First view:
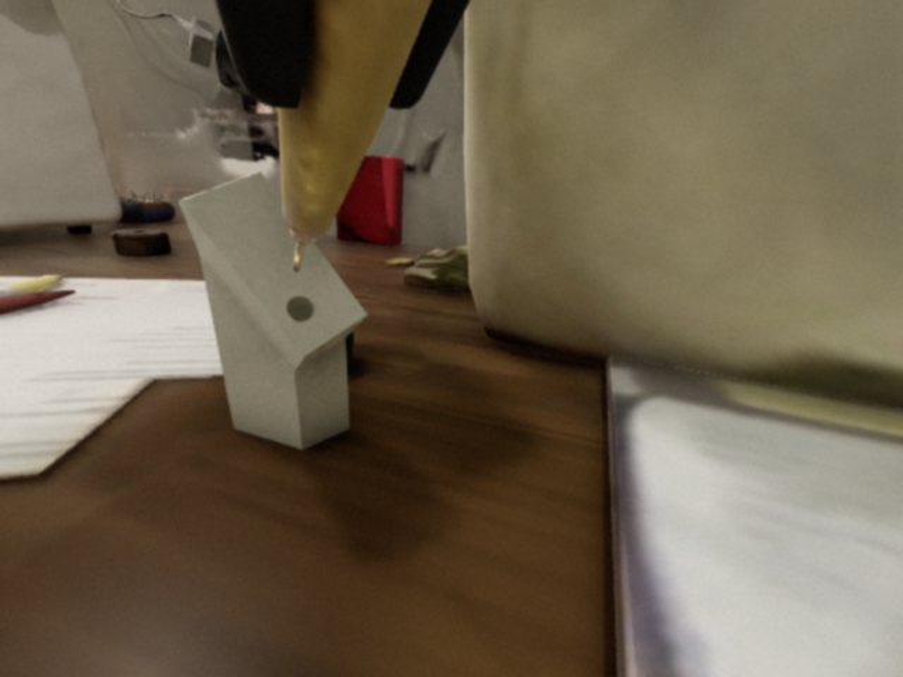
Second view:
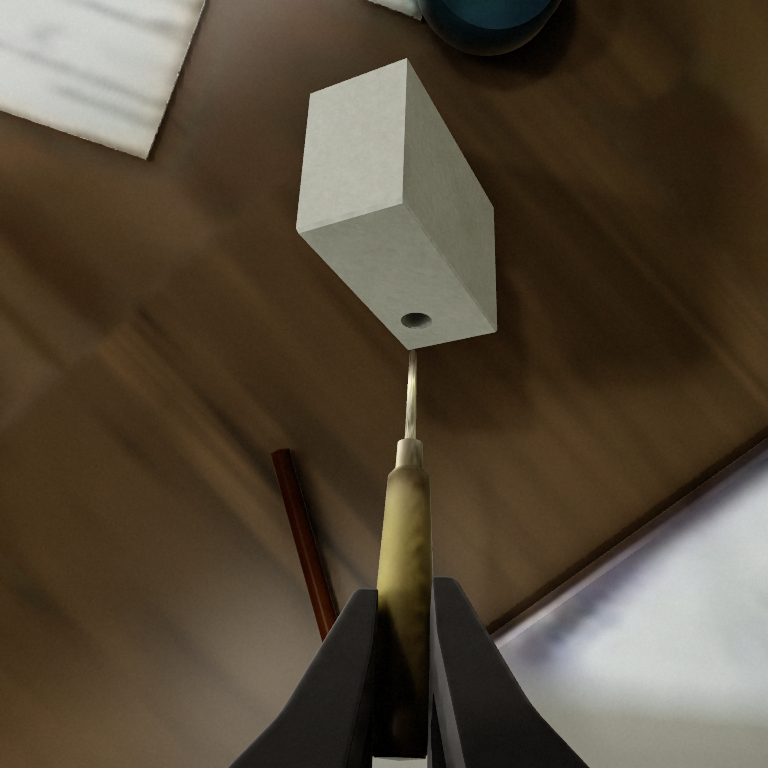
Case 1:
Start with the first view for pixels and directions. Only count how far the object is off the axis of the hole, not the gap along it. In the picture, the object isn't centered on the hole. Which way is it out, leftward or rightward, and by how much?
Leftward, 2.6 mm
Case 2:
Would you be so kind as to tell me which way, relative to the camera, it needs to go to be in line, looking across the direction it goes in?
Toward the camera
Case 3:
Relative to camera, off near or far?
Far
